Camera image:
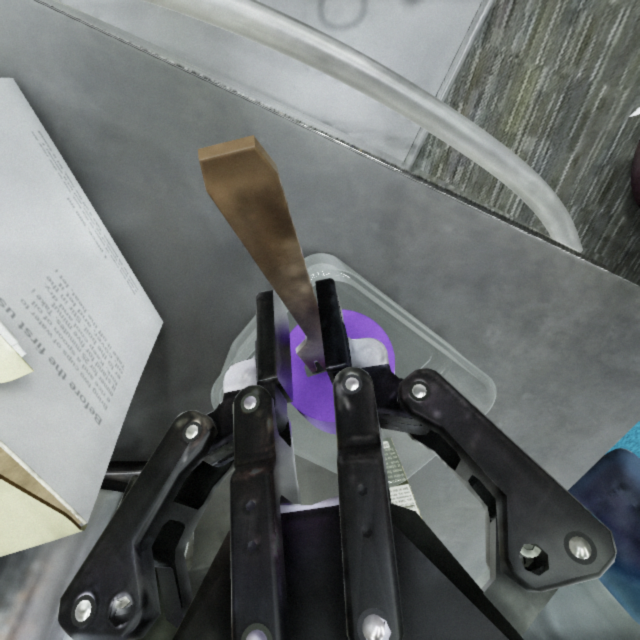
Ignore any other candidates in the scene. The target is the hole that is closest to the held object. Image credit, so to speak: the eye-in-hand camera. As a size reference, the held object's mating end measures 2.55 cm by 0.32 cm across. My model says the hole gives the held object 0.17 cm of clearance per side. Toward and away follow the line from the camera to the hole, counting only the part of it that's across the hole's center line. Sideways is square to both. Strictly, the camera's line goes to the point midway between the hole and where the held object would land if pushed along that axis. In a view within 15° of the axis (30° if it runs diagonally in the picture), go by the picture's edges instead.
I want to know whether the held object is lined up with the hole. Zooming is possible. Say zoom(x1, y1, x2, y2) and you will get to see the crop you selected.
zoom(260, 290, 430, 460)
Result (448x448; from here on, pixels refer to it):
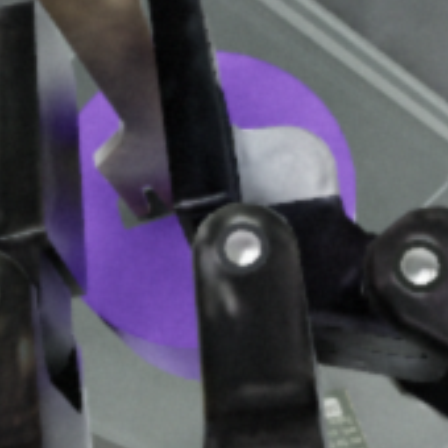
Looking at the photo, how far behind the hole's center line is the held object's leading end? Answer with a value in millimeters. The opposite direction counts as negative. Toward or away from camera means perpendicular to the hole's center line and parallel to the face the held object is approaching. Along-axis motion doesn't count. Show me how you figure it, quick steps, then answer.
Leading end at (191, 200), hole at (196, 189)
Gap along the axis ≈ 4.5 mm
Pushed straight in, it lands at (193, 206)
Its miss has a component of 15.2 px toward the viewer
Scale that way ≈ 4.3 px/mm
Offset = 15.2 / 4.3 = 3.5 mm
=> -3.5
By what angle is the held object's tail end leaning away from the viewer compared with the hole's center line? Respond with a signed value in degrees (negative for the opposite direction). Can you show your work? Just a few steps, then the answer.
If it were straight, the held object would be seen about 20° from end-on
It's seen about 14° from end-on
Its tail end leans 20 - 14 = 6° toward the viewer, so its leading end points away from the viewer
=> -6
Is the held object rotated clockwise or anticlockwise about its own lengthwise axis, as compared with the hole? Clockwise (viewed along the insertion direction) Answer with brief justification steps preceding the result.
Across its leading end, its midline runs from (135, 210) to (247, 189)
Matched to the hole, that would run from (136, 217) to (245, 182)
So it's rolled about 7° clockwise
=> Clockwise
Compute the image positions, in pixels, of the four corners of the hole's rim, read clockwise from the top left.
(130, 195), (254, 155), (263, 182), (138, 222)
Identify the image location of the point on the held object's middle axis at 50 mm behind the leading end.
(158, 133)
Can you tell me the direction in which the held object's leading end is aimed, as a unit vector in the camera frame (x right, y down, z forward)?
[0.14, 0.33, 0.93]
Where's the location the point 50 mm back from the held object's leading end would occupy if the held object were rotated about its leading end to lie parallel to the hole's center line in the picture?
(150, 105)
